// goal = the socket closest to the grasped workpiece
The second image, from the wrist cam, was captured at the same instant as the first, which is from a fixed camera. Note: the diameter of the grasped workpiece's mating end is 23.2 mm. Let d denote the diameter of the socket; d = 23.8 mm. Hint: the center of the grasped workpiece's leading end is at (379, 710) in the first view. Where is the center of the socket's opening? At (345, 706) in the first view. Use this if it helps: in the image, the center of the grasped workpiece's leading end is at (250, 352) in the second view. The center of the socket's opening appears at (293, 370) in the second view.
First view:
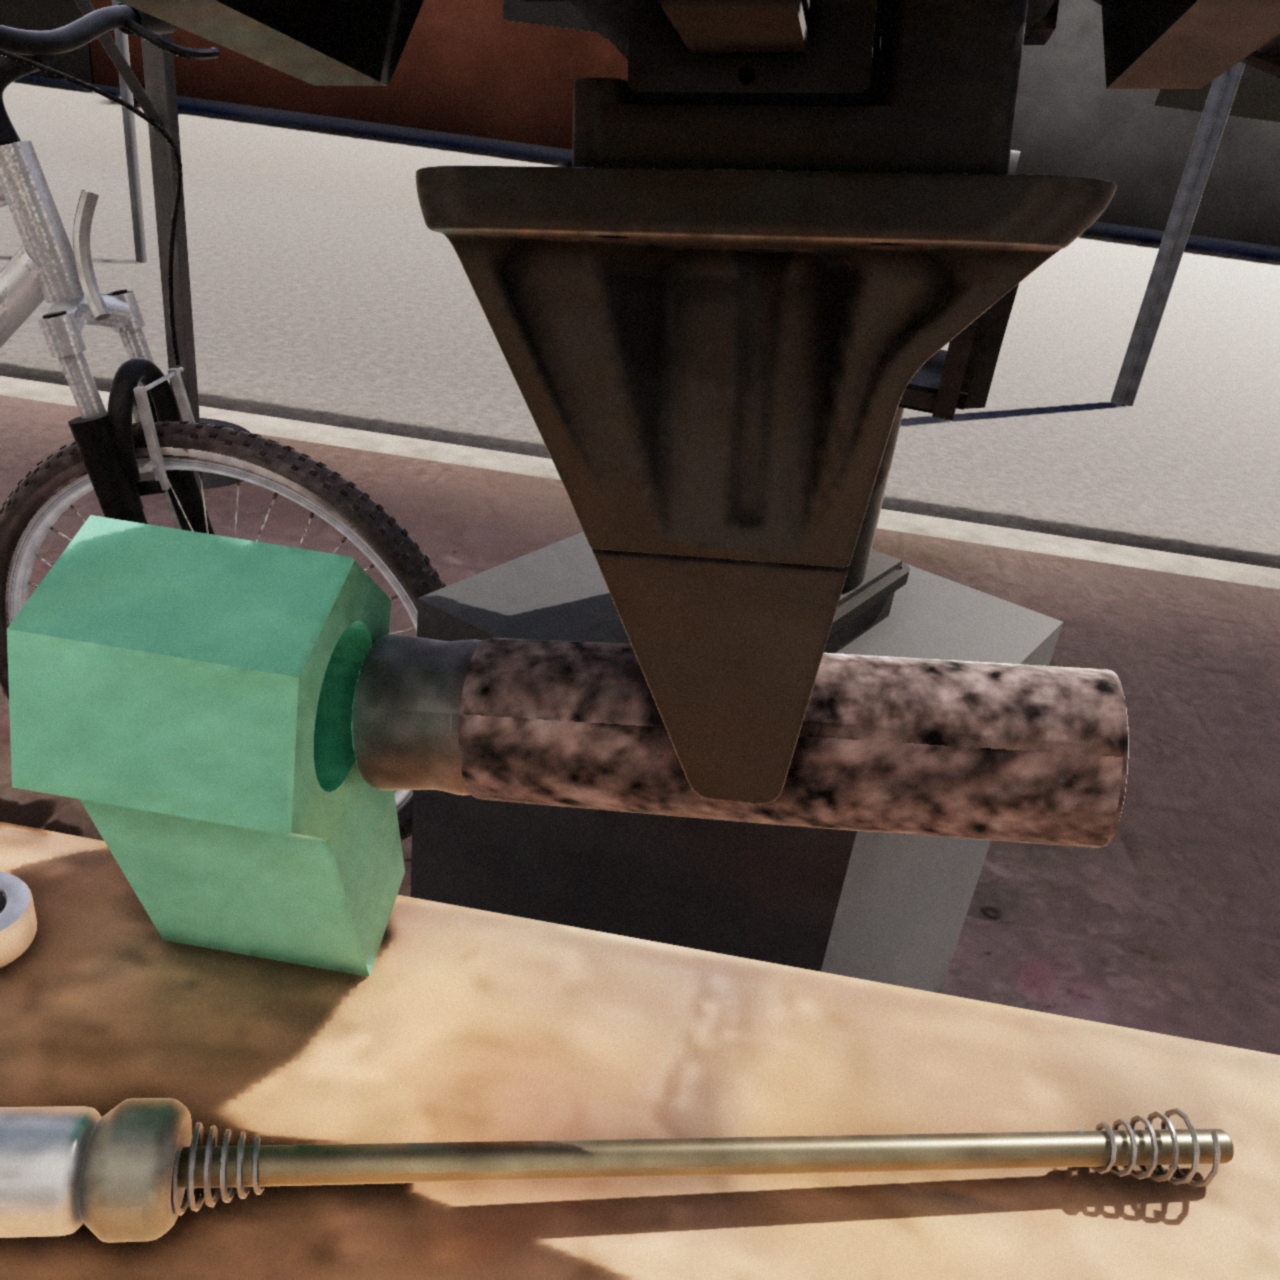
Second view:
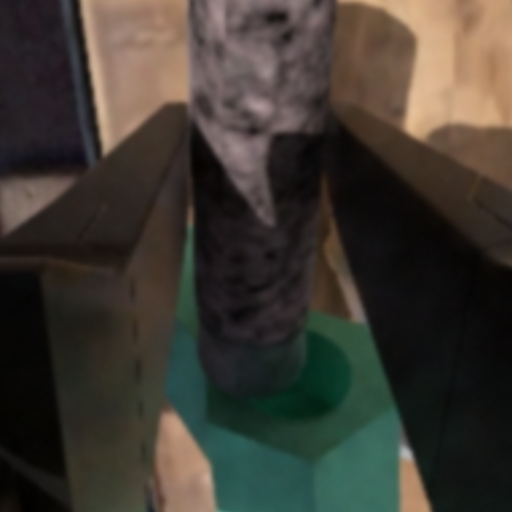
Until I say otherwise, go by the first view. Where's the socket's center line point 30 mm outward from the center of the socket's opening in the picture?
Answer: (560, 742)
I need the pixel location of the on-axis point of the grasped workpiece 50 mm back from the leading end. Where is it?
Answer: (723, 735)
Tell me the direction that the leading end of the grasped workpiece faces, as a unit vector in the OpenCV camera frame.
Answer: [-0.98, -0.06, 0.17]
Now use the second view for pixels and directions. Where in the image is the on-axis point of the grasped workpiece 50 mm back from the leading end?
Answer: (255, 149)
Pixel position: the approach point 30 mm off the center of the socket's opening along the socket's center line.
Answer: (283, 243)
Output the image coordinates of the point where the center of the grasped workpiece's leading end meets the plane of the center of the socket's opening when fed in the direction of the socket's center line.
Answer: (251, 361)
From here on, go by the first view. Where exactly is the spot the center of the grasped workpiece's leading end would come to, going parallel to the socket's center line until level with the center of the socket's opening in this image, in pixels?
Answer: (363, 708)
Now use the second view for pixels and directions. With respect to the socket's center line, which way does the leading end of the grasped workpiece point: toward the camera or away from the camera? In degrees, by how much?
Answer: away, 7°
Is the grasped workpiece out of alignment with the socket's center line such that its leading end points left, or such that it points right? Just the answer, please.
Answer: left
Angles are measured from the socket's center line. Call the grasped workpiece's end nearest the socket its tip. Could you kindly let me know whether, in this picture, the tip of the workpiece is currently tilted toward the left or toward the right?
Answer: The tip is tilted toward the left.
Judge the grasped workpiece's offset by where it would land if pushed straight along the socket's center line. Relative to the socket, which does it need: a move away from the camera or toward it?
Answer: toward
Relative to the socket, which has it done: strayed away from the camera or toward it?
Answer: away
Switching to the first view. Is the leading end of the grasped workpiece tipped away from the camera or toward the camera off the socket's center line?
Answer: away
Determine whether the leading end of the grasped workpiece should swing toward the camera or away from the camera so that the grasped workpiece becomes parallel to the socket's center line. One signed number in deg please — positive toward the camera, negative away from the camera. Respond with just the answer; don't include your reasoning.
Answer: 7
